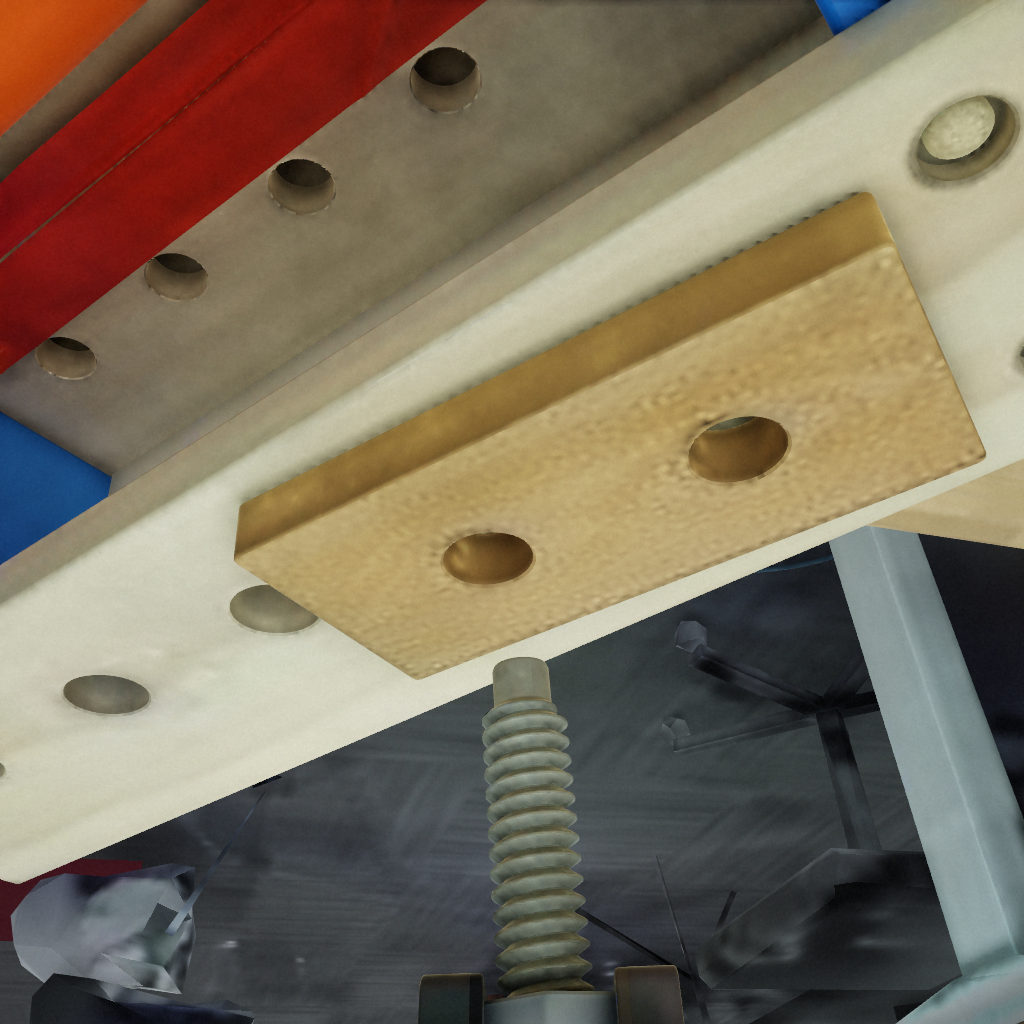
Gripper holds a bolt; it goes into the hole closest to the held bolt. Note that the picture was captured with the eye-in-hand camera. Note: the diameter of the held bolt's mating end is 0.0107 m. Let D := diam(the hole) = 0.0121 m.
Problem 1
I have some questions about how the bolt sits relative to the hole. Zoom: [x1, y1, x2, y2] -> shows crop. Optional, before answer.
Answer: [160, 500, 680, 1020]
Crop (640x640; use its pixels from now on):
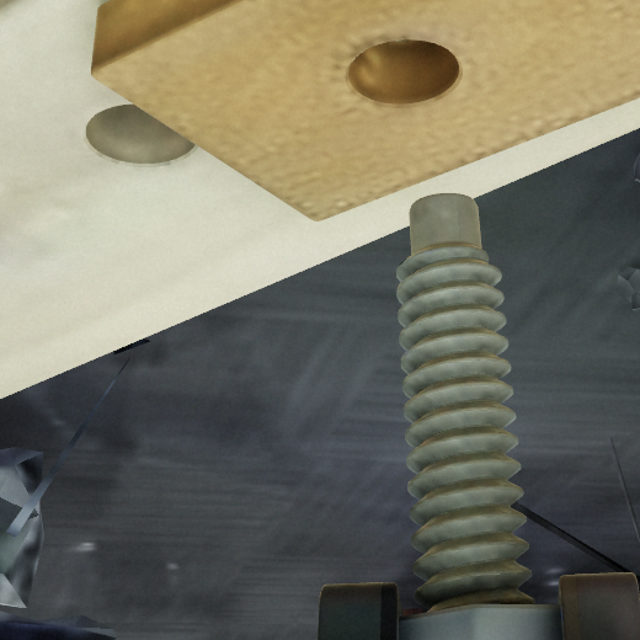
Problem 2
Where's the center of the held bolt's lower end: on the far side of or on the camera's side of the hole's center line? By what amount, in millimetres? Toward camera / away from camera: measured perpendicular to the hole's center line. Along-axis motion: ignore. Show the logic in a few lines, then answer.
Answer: Leading end at [443, 204], hole at [404, 75]
Gap along the axis ≈ 13.2 mm
Pushed straight in, it lands at [434, 103]
Its miss has a component of 30.3 px away from the camera
Scale that way ≈ 5.13 px/mm
Offset = 30.3 / 5.13 = 5.9 mm
Final answer: far side, 5.9 mm
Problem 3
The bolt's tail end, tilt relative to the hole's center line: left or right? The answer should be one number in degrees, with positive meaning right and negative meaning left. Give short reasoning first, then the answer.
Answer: Leading end at [443, 204]
30 mm back along its center line: [466, 495]
If it were straight, that would be at [467, 485]
The difference has a component of 1.9 px left
At about 10.61 px/mm, that's 1.9 / 10.61 = 0.2 mm
Its tail end leans asin(0.2 / 30) = 0° that way
Final answer: 0
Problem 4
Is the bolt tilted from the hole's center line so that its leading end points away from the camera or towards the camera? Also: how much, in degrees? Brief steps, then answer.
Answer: Leading end at [443, 204]
30 mm back along its center line: [466, 495]
If it were straight, that would be at [467, 485]
The difference has a component of 10.8 px away from the camera
At about 3.54 px/mm, that's 10.8 / 3.54 = 3.1 mm
Its tail end leans asin(3.1 / 30) = 6° that way, so its leading end points towards the camera
Final answer: towards, 6°
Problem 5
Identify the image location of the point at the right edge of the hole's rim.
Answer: [460, 70]
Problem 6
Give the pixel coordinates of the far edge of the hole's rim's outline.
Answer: [407, 106]
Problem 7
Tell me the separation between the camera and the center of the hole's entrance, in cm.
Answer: 14.8 cm
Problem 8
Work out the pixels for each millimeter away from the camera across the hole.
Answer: 5.3
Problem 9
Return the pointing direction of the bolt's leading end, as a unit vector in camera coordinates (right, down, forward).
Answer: [-0.07, -0.85, 0.53]
